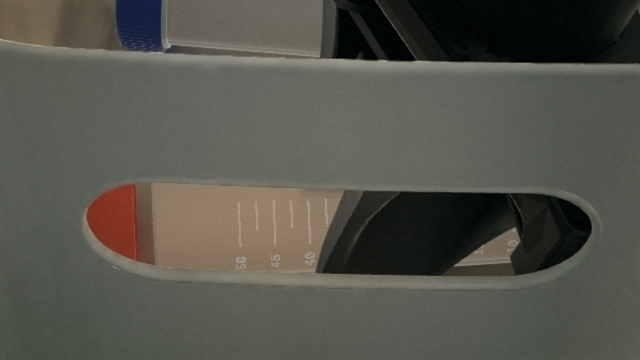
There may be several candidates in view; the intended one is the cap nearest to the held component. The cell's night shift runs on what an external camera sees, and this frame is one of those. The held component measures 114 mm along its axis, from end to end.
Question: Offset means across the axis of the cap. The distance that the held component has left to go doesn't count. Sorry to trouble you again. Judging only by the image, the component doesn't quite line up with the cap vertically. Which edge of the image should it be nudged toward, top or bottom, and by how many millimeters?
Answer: Top, 3.1 mm
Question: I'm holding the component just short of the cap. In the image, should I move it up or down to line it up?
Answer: up
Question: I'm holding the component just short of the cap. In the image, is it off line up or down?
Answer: down
